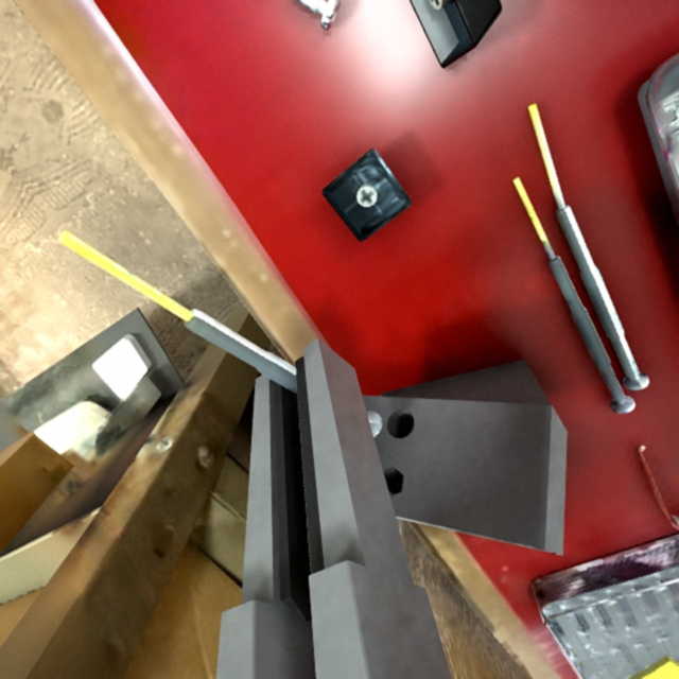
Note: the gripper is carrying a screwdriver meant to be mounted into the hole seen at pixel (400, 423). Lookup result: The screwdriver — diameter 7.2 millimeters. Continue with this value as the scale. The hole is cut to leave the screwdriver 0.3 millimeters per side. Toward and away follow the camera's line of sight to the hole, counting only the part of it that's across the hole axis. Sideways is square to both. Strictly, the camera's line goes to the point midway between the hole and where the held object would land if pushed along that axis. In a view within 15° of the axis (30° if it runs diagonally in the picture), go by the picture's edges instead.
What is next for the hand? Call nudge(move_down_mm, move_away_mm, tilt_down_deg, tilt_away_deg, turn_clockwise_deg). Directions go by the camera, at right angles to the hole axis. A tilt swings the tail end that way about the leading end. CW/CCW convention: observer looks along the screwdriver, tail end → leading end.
nudge(-4.3, -3.9, 1, -6, 0)
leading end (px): (371, 425)
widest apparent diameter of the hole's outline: 30 px
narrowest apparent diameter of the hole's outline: 26 px
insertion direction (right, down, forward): [0.53, 0.41, 0.74]
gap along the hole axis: 5.5 mm
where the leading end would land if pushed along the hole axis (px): (381, 431)
